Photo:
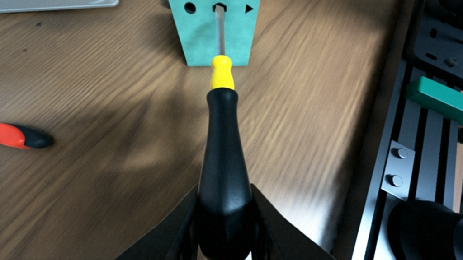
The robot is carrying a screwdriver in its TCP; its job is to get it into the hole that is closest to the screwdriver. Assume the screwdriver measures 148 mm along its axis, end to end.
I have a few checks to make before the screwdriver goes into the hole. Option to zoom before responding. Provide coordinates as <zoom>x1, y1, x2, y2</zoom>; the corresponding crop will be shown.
<zoom>170, 0, 270, 100</zoom>
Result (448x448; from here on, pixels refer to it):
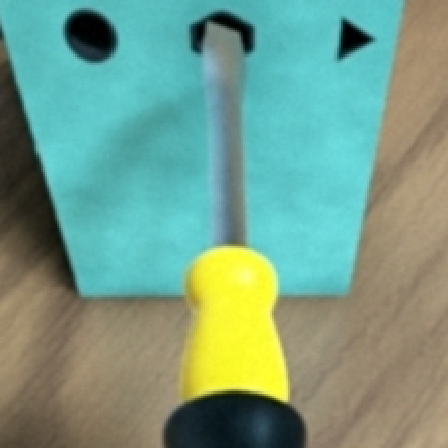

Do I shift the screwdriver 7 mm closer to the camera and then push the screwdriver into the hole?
No. That move goes the wrong way. Move the screwdriver 7 mm farther from the camera. Then slide it straight in.

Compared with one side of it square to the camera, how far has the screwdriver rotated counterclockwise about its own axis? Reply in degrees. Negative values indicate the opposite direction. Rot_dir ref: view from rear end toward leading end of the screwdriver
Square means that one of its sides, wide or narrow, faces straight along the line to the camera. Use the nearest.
-19
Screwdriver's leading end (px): [222, 29]
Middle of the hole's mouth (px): [222, 38]
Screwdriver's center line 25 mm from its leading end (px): [225, 156]
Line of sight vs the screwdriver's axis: 36 degrees
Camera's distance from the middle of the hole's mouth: 15.3 cm

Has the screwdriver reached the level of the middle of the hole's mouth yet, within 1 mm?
No
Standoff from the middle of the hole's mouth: 8 mm
